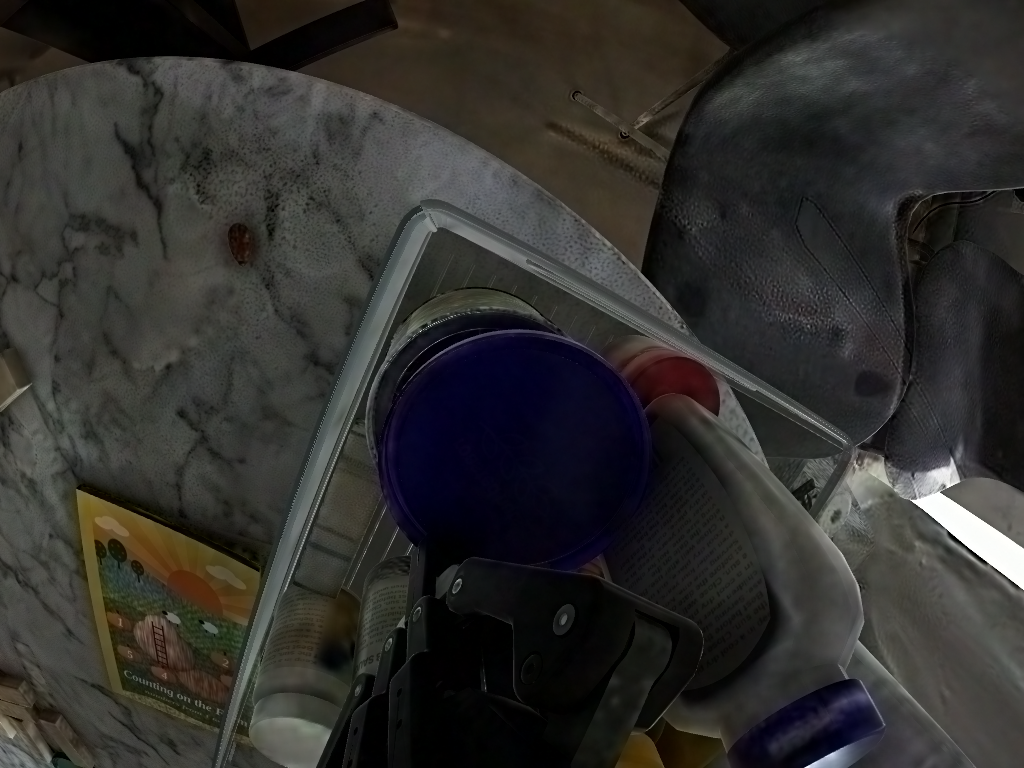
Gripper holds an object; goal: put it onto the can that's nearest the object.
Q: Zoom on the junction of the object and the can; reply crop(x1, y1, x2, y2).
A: crop(290, 220, 710, 640)
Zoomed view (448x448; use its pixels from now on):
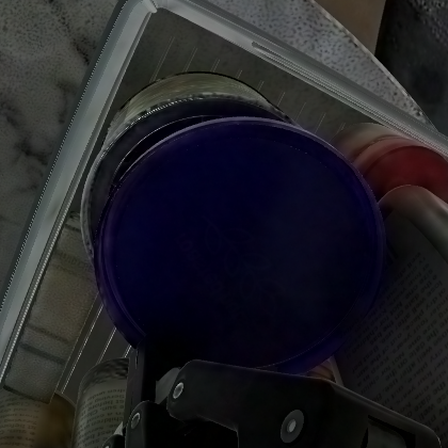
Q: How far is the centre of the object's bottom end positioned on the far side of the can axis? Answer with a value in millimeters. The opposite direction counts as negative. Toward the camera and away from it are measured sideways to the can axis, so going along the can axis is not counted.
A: 6.1
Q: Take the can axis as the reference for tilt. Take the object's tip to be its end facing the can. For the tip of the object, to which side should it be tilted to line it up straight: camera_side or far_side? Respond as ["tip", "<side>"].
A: ["tip", "camera_side"]
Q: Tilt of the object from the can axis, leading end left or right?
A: Right
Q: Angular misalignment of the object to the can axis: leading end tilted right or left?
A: Right
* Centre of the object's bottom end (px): (240, 257)
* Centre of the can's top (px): (210, 223)
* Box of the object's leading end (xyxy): [99, 117, 375, 373]
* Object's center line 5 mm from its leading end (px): (241, 264)
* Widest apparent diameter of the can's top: 258 px
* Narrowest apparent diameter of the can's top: 238 px
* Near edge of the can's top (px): (173, 97)
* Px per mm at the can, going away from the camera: 2.8
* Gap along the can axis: 18.1 mm
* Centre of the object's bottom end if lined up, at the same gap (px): (216, 245)
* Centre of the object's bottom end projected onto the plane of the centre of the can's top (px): (232, 234)
